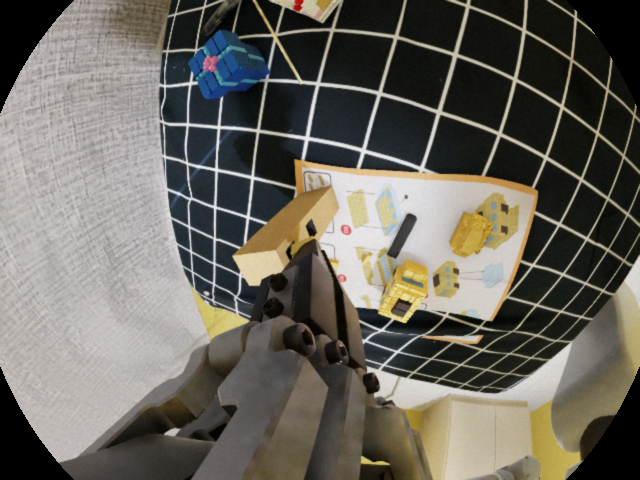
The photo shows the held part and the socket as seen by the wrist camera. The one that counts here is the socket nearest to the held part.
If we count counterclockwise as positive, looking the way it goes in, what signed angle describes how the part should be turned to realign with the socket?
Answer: -16°
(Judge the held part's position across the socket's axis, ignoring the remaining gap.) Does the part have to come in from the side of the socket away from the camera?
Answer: No
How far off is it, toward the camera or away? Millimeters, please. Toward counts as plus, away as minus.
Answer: +3.1 mm
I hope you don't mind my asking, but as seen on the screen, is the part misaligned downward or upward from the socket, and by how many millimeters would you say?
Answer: Downward, 0.8 mm
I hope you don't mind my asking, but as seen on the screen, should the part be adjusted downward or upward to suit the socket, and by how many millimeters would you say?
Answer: Upward, 0.8 mm
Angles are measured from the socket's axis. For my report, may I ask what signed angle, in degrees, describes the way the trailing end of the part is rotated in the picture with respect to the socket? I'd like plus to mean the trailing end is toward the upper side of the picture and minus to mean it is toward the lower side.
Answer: +14°
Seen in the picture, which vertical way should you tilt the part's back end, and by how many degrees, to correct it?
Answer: Down, 14°
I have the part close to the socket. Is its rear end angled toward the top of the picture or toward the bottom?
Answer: Top
